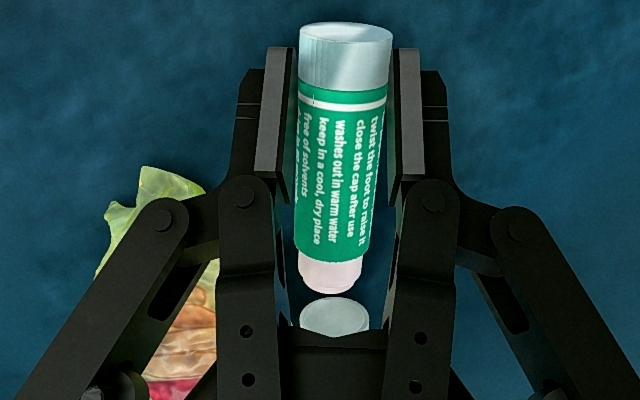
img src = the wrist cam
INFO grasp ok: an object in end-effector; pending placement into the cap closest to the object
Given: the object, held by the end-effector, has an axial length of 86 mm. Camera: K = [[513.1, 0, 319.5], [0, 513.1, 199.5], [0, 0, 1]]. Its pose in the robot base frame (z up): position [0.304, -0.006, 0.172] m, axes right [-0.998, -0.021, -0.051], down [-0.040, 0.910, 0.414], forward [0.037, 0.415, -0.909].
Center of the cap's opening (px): [334, 316]
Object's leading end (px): [329, 277]
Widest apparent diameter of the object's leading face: 53 px
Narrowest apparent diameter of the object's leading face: 33 px
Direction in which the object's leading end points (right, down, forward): [-0.05, 0.86, 0.50]
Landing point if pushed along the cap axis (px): [329, 320]

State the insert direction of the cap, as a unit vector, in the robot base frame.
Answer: [-0.05, 1.00, 0.00]

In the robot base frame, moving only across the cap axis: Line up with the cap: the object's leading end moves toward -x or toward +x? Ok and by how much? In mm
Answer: -x, 1.6 mm

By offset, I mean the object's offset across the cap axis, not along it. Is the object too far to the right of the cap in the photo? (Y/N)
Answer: N

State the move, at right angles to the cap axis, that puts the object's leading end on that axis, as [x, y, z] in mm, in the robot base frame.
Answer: [-1.6, -0.1, -2.3]

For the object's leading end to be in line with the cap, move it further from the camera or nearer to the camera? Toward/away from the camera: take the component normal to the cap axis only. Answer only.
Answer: Further

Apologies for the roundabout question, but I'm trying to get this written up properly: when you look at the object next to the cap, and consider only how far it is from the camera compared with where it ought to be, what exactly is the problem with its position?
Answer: It's too close to the camera

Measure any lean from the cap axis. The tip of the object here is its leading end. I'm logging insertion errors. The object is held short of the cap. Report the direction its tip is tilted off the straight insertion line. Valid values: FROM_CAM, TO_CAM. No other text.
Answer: FROM_CAM
